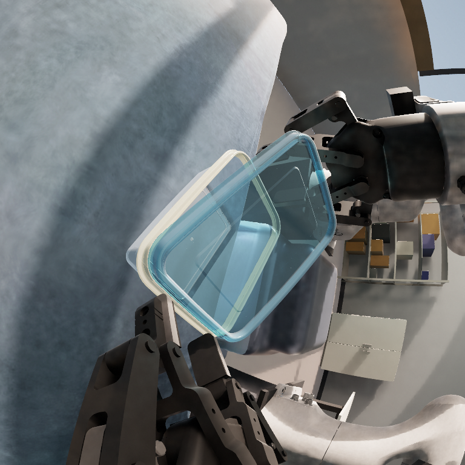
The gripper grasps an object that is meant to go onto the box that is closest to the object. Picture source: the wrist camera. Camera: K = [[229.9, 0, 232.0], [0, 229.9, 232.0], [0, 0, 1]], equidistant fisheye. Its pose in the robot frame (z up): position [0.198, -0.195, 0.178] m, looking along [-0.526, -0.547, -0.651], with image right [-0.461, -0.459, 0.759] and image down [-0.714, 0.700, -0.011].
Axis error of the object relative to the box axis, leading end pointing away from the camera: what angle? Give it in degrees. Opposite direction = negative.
14
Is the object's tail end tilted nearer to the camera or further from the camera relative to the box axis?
Nearer
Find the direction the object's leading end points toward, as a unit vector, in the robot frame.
[0.02, -0.35, -0.93]
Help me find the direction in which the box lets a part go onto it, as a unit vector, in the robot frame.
[0.00, 0.00, -1.00]
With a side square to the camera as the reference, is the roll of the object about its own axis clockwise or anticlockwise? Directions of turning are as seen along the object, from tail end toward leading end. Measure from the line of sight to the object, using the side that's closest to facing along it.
Clockwise
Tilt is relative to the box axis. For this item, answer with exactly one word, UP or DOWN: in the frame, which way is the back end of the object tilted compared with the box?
DOWN
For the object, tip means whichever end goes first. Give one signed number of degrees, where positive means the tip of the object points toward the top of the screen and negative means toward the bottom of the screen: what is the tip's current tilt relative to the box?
16
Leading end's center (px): (266, 239)
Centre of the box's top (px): (233, 239)
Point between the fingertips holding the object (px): (181, 329)
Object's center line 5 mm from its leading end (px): (270, 241)
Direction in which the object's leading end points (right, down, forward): [-0.56, -0.25, 0.79]
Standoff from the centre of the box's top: 31 mm
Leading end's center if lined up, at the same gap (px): (266, 240)
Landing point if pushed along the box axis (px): (233, 238)
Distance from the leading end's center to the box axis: 1 mm
